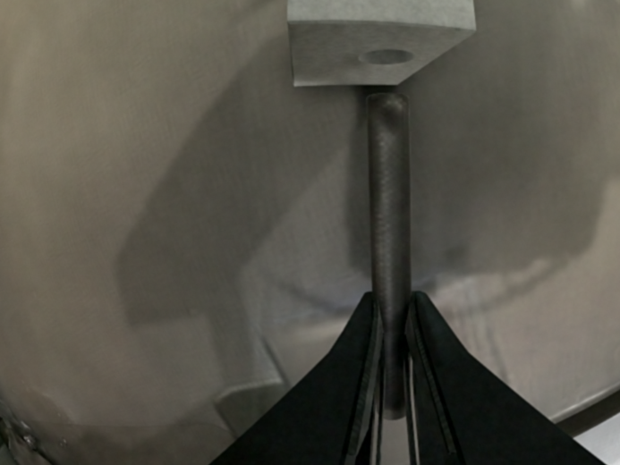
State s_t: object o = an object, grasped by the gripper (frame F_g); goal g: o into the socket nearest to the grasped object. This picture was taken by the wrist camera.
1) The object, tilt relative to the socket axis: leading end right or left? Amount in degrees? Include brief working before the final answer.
Leading end at (387, 95)
50 mm back along its center line: (391, 283)
If it were straight, that would be at (393, 283)
The difference has a component of 2.2 px left
At about 3.65 px/mm, that's 2.2 / 3.65 = 0.6 mm
Its back end leans asin(0.6 / 50) = 1° that way, so its leading end points right
So: 1° right
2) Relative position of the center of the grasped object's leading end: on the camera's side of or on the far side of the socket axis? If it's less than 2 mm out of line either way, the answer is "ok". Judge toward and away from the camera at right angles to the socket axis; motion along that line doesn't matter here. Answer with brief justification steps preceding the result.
Leading end at (387, 95), socket at (386, 57)
Gap along the axis ≈ 11.5 mm
Pushed straight in, it lands at (385, 53)
Its miss has a component of 4.4 px towards the camera
Scale that way ≈ 1.01 px/mm
Offset = 4.4 / 1.01 = 4.4 mm
So: Camera's side
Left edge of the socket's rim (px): (358, 58)
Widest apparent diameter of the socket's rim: 57 px
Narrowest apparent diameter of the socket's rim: 15 px
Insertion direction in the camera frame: [-0.04, -0.99, -0.16]
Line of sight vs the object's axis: 80°
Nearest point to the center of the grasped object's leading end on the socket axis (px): (388, 98)
